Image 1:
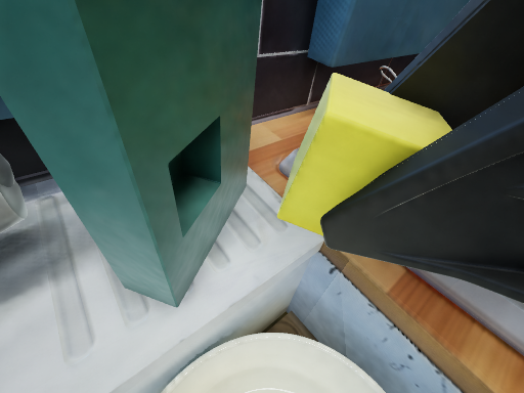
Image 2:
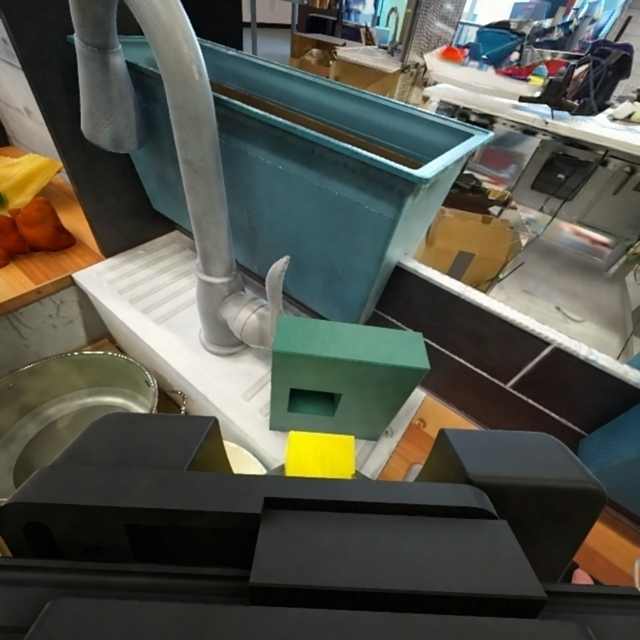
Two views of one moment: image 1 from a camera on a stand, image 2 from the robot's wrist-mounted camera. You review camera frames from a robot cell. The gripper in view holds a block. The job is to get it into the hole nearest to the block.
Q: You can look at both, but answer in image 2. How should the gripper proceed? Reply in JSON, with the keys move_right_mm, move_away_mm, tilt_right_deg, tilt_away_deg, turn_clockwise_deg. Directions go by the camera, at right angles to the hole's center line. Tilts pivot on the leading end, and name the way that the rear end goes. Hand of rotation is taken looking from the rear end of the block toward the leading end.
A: {"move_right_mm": -3.5, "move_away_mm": 19.6, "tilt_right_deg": -1, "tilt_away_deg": -9, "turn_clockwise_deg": -1}
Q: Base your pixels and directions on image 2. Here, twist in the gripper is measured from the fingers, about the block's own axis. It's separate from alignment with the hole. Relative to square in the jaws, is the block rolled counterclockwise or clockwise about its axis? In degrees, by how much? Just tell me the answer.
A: clockwise, 7°
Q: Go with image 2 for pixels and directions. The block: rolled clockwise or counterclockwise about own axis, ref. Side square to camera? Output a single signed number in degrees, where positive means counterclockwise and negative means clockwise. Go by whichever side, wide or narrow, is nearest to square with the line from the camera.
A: -8
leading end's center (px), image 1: (304, 144)
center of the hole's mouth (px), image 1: (201, 176)
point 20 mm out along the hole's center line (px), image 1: (259, 193)
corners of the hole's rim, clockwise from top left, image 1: (167, 163), (220, 115), (221, 183), (182, 238)
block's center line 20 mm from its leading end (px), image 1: (377, 172)
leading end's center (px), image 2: (317, 440)
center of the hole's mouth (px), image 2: (313, 403)
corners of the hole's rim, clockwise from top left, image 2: (290, 387), (342, 393), (333, 417), (286, 412)
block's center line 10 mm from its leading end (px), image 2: (316, 463)
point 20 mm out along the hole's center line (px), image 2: (311, 436)
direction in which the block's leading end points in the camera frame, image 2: [0.04, -0.82, 0.57]
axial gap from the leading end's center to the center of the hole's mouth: 29.7 mm
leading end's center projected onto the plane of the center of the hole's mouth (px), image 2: (320, 386)
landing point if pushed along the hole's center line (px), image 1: (199, 117)
